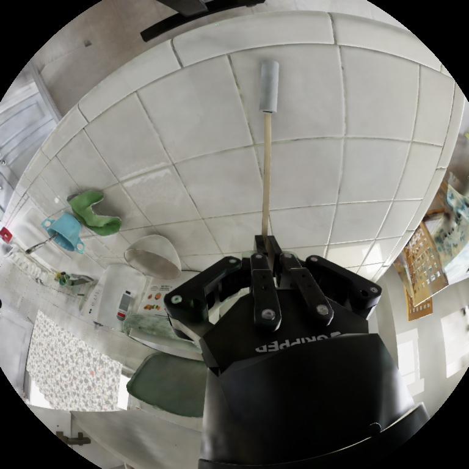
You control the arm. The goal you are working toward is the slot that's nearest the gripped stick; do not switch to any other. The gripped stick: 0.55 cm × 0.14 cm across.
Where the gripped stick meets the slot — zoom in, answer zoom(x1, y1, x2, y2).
zoom(210, 80, 310, 180)
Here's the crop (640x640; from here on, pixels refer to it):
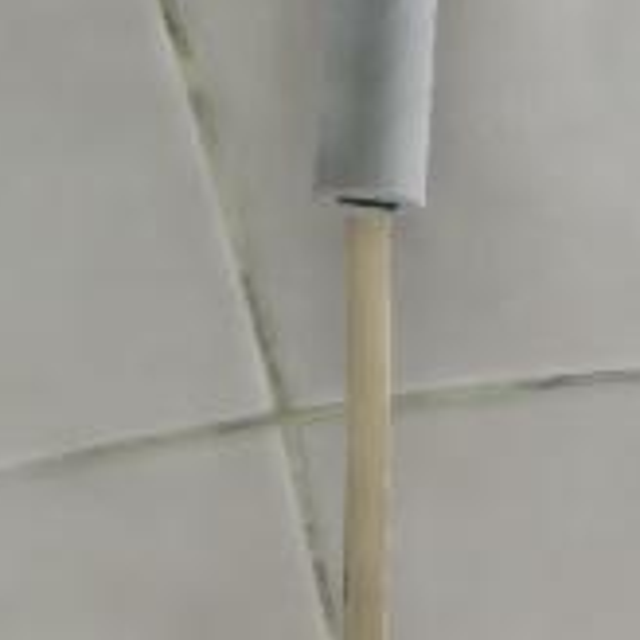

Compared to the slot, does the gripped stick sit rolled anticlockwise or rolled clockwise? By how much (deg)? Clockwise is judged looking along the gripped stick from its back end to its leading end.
Hard to tell from this view: probably between 22° clockwise and 22° anticlockwise. I'd look again from closer, or from another side.

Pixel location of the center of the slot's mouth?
(367, 203)

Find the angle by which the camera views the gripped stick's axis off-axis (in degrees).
73°

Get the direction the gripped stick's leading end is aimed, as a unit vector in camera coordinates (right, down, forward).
[0.00, -0.94, -0.35]

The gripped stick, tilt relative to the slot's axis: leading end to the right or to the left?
left

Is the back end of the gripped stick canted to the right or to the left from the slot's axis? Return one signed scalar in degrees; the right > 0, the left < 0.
+4

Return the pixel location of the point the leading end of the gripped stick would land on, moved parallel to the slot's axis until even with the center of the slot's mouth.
(368, 196)

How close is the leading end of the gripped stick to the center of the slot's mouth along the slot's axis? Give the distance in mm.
3 mm

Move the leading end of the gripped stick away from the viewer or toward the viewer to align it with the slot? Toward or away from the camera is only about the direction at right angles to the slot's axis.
away

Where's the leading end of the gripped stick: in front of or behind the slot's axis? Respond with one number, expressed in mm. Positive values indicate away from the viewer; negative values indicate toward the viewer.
-4

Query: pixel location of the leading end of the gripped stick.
(366, 217)

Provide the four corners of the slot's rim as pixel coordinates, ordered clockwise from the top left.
(338, 196), (399, 203), (395, 210), (336, 203)

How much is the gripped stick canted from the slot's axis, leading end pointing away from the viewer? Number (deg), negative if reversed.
+2

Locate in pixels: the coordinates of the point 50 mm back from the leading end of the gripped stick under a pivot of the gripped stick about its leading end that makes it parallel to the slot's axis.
(335, 580)

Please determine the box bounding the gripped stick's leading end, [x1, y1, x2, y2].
[344, 214, 388, 221]
